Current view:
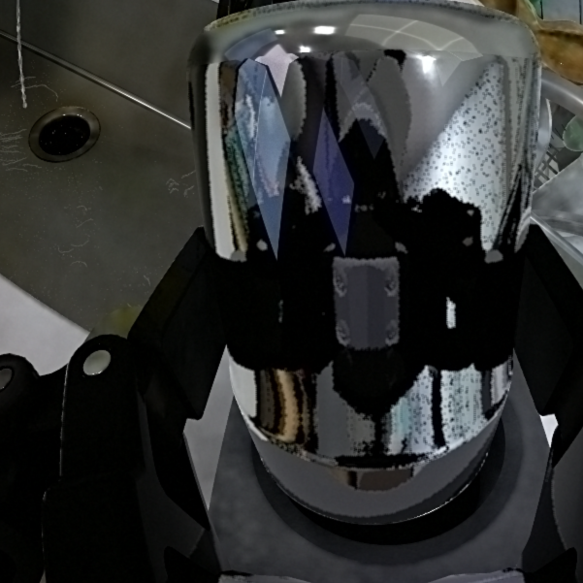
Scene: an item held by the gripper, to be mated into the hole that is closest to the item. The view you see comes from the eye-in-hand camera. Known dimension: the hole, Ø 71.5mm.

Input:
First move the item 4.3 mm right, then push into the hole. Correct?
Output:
Not yet. Swing the item's tail end 5° towards the camera, pivoting on its leading end. Then make that move, and push it straight in.
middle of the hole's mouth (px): [387, 429]
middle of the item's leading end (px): [373, 414]
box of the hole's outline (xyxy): [268, 342, 505, 545]
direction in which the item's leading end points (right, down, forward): [0.00, 0.84, 0.54]
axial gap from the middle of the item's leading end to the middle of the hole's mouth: 6.9 mm
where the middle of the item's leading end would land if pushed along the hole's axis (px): [373, 426]
